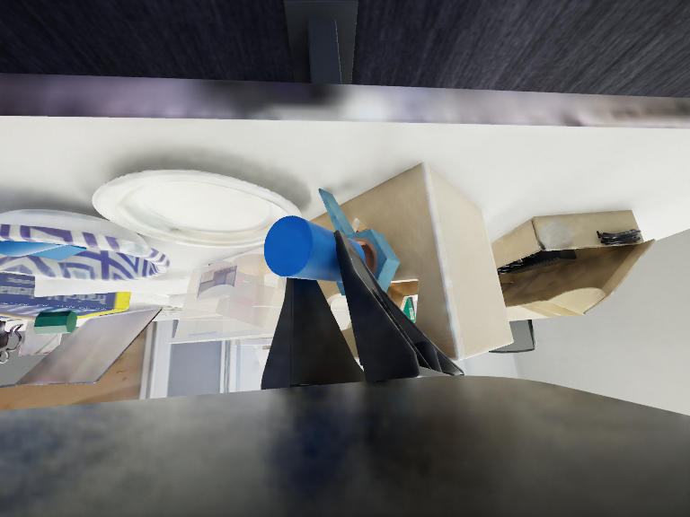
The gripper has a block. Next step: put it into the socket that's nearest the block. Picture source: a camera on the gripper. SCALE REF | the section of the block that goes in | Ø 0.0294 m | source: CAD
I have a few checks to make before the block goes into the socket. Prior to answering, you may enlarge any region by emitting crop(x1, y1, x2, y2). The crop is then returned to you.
crop(220, 150, 420, 350)
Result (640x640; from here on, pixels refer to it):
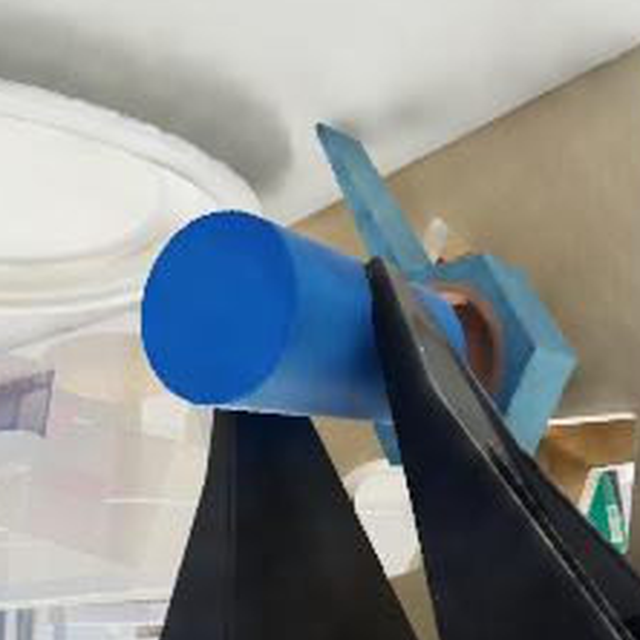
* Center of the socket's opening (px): (434, 361)
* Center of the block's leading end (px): (400, 353)
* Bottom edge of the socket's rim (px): (418, 430)
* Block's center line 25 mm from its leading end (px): (338, 337)
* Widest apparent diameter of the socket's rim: 142 px
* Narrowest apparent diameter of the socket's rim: 111 px
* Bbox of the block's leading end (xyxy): [340, 284, 465, 424]
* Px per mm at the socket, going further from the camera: 3.6
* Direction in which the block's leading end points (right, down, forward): [0.45, 0.12, 0.88]
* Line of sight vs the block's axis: 28.0°
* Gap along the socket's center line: 11.6 mm
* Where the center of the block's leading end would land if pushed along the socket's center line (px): (434, 361)
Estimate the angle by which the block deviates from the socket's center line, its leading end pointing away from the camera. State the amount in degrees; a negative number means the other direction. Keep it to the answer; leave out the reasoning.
13.4
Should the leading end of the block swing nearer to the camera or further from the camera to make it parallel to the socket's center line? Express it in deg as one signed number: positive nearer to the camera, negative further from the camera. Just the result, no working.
13.4
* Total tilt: 13.4°
